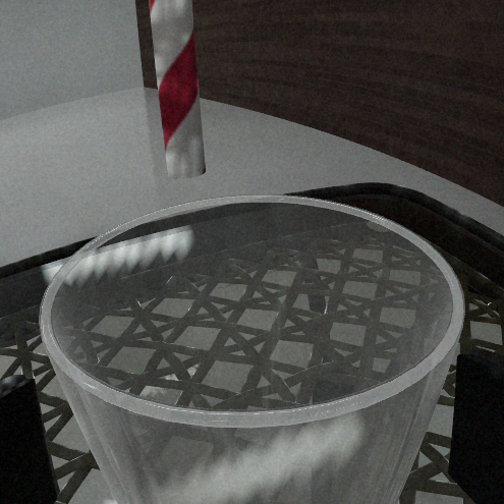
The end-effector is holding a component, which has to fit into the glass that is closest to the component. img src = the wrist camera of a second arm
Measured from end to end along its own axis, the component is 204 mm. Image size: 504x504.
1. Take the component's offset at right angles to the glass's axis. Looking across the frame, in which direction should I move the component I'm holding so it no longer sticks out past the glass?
To the right.
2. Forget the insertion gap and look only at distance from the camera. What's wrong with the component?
Too far from the camera.
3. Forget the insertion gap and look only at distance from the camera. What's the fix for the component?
Move it toward the camera.
